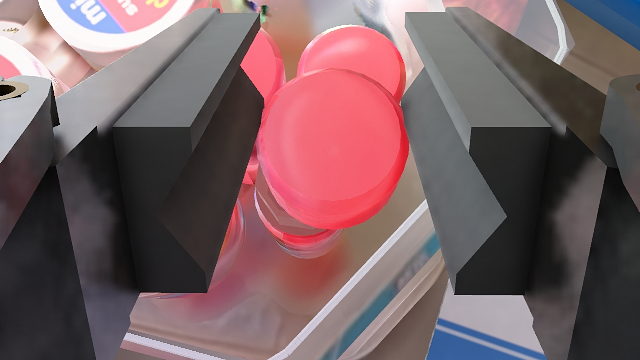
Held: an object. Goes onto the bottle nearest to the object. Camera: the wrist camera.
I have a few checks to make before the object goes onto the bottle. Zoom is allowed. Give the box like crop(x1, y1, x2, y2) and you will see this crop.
crop(200, 40, 440, 280)
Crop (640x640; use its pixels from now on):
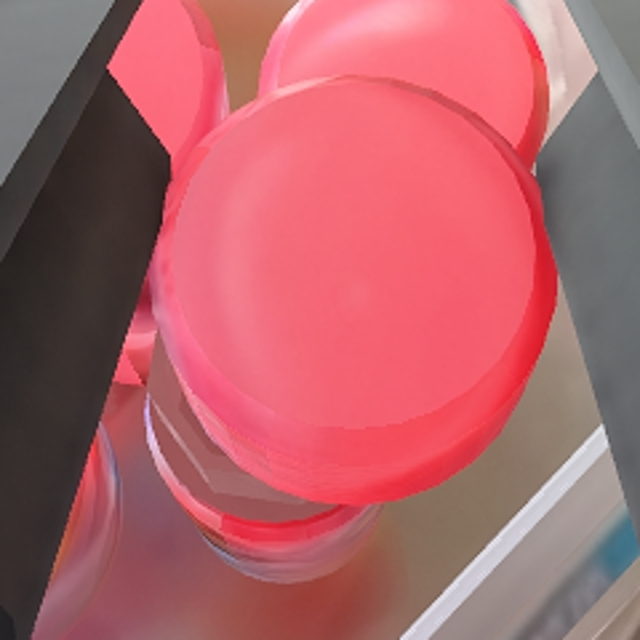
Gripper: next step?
Tilt the object's upper end 3° down in the image, pivoting on its lower end. Shift the object 7.4 mm left and 2.2 mm up in the image. Then guide it straight on.
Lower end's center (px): (353,327)
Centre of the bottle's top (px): (269,360)
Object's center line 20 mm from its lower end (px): (353,248)
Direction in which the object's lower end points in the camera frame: [0.02, 0.24, 0.97]
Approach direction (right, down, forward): [0.00, 0.20, 0.98]
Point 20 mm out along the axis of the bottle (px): (262,309)
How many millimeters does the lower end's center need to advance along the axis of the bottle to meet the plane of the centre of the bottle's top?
Can't tell exactly from nearly end-on: about 19 to 35 mm. A side view would help.
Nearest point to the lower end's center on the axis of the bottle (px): (261,300)
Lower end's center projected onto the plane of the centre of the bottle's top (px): (348,383)
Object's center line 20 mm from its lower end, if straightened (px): (359,260)
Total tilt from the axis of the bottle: 3°
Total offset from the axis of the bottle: 7.7 mm
